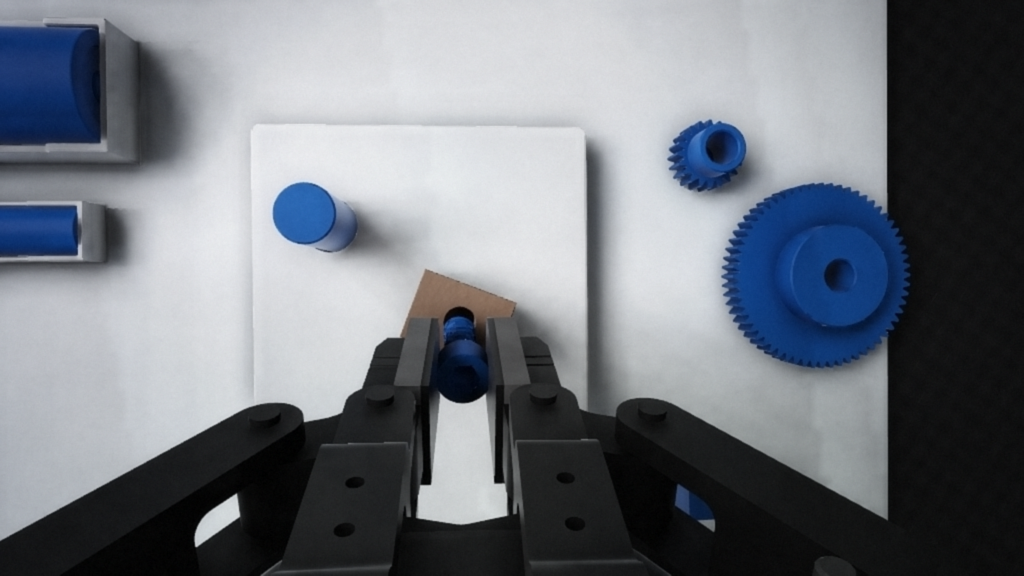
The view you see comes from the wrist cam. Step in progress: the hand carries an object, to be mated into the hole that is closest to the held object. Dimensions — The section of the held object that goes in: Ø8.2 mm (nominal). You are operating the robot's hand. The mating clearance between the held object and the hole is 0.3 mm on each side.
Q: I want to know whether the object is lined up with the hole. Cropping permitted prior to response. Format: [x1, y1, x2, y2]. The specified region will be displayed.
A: [400, 280, 520, 400]
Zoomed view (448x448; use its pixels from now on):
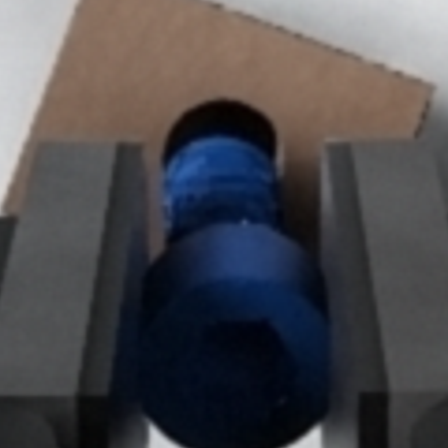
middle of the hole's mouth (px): (223, 159)
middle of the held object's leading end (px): (221, 186)
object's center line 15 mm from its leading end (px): (229, 277)
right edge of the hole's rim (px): (284, 159)
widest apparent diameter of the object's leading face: 117 px
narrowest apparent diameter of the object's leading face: 105 px
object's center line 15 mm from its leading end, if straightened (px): (222, 203)
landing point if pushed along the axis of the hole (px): (220, 182)
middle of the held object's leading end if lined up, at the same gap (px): (223, 163)
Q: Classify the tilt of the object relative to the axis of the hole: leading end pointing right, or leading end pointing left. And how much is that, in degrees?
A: 2° left
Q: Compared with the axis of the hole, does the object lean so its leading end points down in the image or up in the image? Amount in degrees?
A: 19° up
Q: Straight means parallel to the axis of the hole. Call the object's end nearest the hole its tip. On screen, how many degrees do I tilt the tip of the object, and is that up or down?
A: 19°, down
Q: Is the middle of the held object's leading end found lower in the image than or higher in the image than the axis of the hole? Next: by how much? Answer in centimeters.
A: 0.2 cm lower
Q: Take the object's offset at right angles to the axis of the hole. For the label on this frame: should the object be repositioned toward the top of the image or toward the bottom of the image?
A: Top
